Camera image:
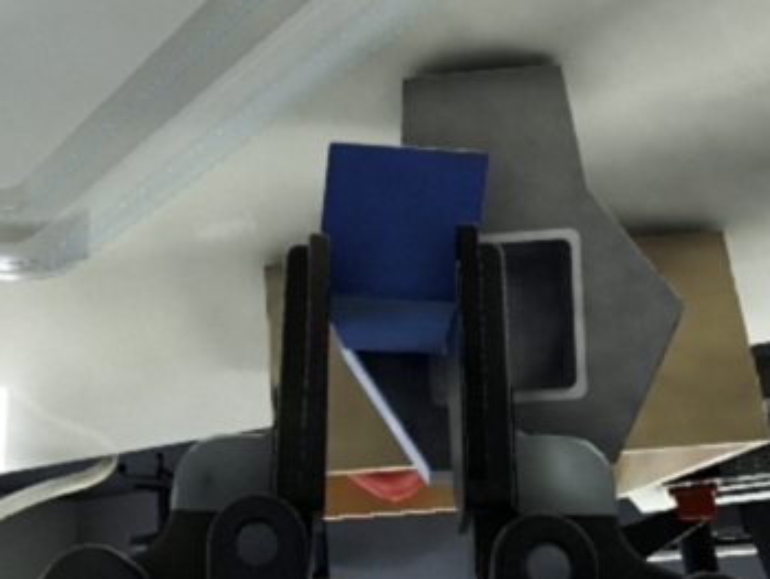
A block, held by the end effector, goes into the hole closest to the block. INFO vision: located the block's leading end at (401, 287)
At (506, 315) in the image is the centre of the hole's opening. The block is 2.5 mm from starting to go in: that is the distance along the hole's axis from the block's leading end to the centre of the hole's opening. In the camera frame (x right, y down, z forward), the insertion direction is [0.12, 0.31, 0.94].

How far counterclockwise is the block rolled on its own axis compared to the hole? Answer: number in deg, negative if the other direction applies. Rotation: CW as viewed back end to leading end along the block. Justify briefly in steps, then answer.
Across its leading end, its midline runs from (344, 285) to (460, 290)
Matched to the hole, that would run from (344, 291) to (460, 284)
So it's rolled about 6° clockwise
So: -6

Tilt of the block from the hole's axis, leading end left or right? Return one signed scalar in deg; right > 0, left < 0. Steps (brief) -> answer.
Leading end at (401, 287)
30 mm back along its center line: (402, 214)
If it were straight, that would be at (397, 215)
The difference has a component of 3.9 px right
At about 7.06 px/mm, that's 3.9 / 7.06 = 0.6 mm
Its back end leans asin(0.6 / 30) = 1° that way, so its leading end points left
So: -1

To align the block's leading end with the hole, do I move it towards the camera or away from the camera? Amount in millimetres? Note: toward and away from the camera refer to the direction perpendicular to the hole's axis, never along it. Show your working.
Leading end at (401, 287), hole at (506, 315)
Gap along the axis ≈ 2.5 mm
Pushed straight in, it lands at (402, 292)
Its miss has a component of 10.4 px away from the camera
Scale that way ≈ 5.39 px/mm
Offset = 10.4 / 5.39 = 1.9 mm
So: towards, 1.9 mm

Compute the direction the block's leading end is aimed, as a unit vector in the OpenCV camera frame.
[0.10, 0.32, 0.94]

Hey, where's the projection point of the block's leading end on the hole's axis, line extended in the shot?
(508, 310)
